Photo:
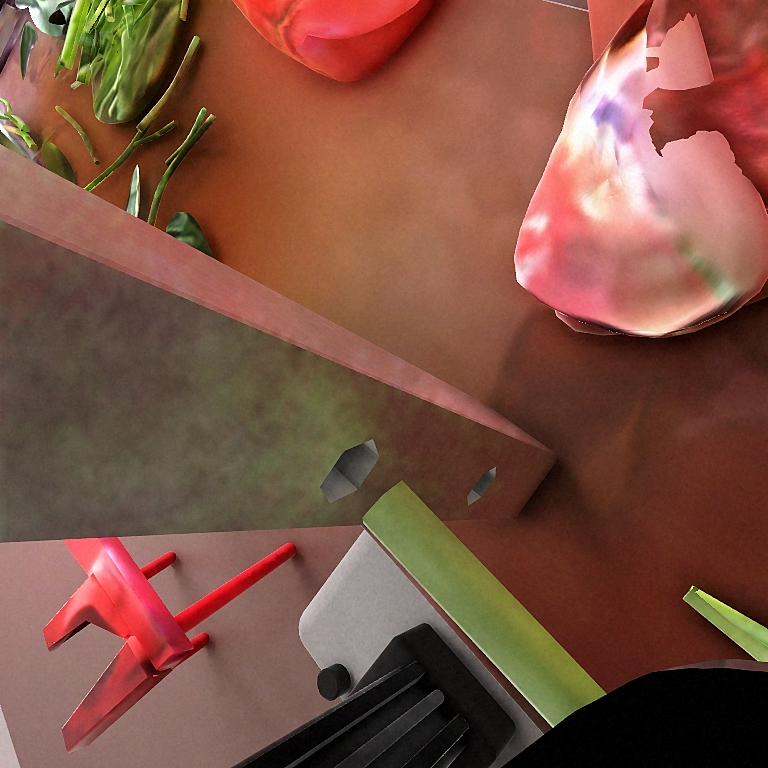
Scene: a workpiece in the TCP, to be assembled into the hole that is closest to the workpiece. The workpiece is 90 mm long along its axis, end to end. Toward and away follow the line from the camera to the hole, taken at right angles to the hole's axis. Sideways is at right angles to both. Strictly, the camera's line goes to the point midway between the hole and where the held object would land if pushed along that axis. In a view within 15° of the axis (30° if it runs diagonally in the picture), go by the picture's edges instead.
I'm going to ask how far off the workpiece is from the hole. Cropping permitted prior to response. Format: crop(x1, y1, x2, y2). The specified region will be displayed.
crop(290, 390, 590, 690)
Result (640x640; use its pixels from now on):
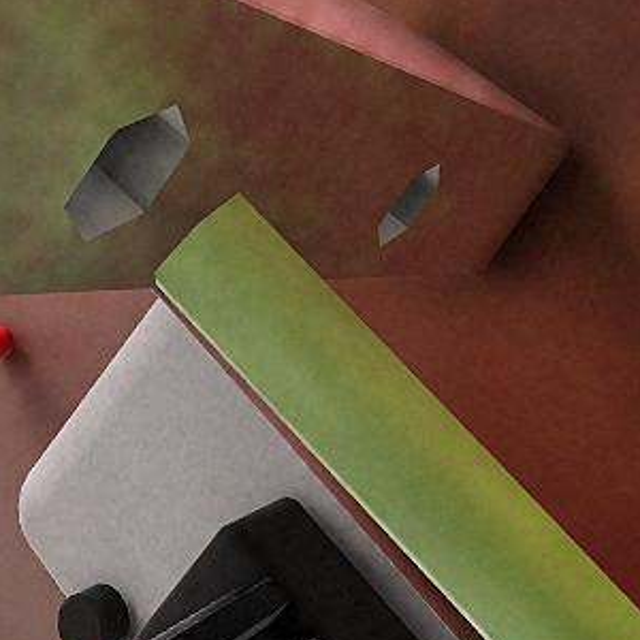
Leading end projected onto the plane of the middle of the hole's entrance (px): (131, 176)
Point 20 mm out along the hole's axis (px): (367, 397)
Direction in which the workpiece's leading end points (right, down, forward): [-0.67, -0.68, 0.29]
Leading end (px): (196, 237)
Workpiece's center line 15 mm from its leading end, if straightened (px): (383, 414)
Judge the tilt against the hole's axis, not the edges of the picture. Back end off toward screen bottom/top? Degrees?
Toward screen bottom, 5°
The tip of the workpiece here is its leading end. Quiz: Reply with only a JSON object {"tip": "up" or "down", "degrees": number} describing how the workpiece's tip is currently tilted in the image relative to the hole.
{"tip": "up", "degrees": 5}
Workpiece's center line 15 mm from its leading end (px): (371, 432)
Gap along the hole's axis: 6.1 mm
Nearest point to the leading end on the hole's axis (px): (195, 235)
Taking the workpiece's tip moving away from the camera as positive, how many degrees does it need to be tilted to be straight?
15°
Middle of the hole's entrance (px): (130, 173)
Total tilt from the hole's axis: 15°
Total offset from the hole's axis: 0.3 mm
